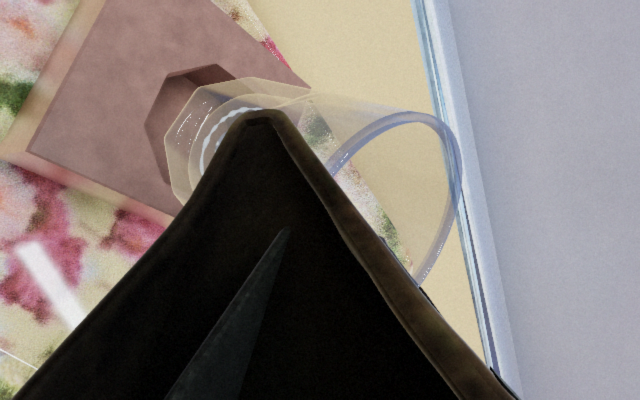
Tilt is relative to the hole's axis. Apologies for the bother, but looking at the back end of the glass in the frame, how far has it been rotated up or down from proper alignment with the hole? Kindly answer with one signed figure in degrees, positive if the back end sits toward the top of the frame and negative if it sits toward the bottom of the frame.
-21.1°

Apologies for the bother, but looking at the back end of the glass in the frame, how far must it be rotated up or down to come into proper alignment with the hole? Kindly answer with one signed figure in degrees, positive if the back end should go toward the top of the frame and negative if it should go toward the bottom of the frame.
+21.1°

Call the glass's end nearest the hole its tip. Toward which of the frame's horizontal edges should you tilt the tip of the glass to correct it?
Toward the bottom edge

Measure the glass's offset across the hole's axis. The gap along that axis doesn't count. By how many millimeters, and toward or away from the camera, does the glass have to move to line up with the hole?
10.2 mm away from the camera.

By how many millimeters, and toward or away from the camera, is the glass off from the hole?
10.2 mm toward the camera.

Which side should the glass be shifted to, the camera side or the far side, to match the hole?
The far side, 10.2 mm.

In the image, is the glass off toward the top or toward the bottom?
Bottom
